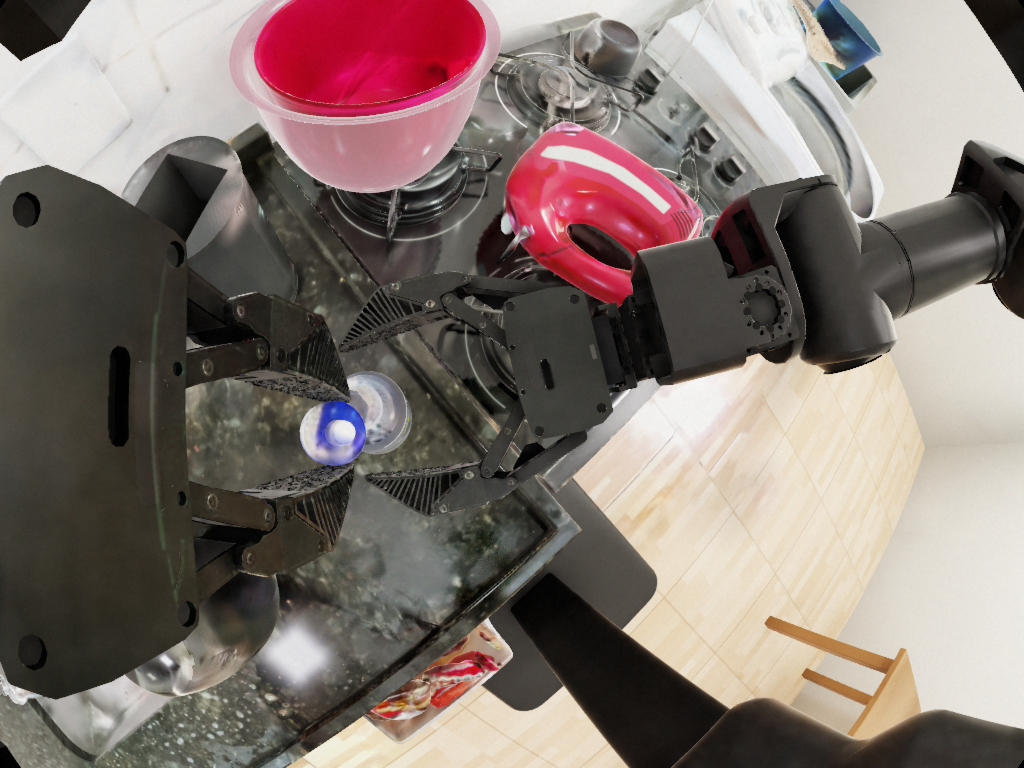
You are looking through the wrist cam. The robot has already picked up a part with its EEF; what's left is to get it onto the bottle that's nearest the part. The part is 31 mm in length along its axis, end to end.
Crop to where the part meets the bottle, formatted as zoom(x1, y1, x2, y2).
zoom(260, 350, 420, 510)
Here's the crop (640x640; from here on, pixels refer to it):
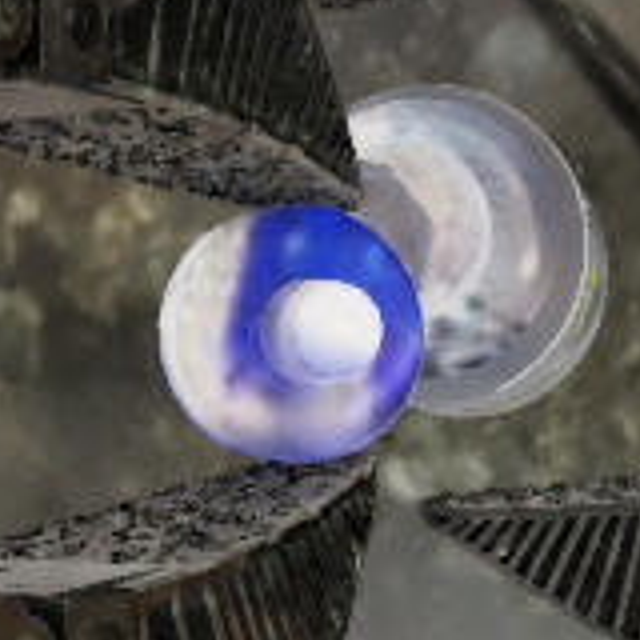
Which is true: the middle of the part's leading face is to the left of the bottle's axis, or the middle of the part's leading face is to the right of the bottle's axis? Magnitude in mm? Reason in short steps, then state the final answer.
Leading end at [277, 334], bottle at [341, 244]
Gap along the axis ≈ 21.3 mm
Pushed straight on, it lands at [302, 335]
Its miss has a component of 36.6 px to the left
Scale that way ≈ 7.28 px/mm
Offset = 36.6 / 7.28 = 5.0 mm
Answer: left, 5.0 mm
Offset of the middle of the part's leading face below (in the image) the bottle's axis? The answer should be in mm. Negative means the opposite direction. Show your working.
Leading end at [277, 334], bottle at [341, 244]
Gap along the axis ≈ 21.3 mm
Pushed straight on, it lands at [302, 335]
Its miss has a component of 93.1 px toward the bottom of the picture
Scale that way ≈ 7.53 px/mm
Offset = 93.1 / 7.53 = 12.4 mm
Answer: +12.4
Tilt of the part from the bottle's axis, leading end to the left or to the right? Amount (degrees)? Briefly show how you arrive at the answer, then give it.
Leading end at [277, 334]
30 mm back along its center line: [335, 330]
If it were straight, that would be at [232, 332]
The difference has a component of 100.6 px to the right
At about 9.21 px/mm, that's 100.6 / 9.21 = 10.9 mm
Its tail end leans asin(10.9 / 30) = 21° that way, so its leading end points to the left
Answer: left, 21°
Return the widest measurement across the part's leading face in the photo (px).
248 px
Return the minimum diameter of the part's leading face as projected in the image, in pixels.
234 px
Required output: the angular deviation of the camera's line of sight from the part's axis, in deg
12°
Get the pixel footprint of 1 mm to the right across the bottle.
7.3
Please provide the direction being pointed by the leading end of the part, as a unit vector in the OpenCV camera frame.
[-0.59, 0.12, 0.80]
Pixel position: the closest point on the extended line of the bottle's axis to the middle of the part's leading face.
[320, 233]
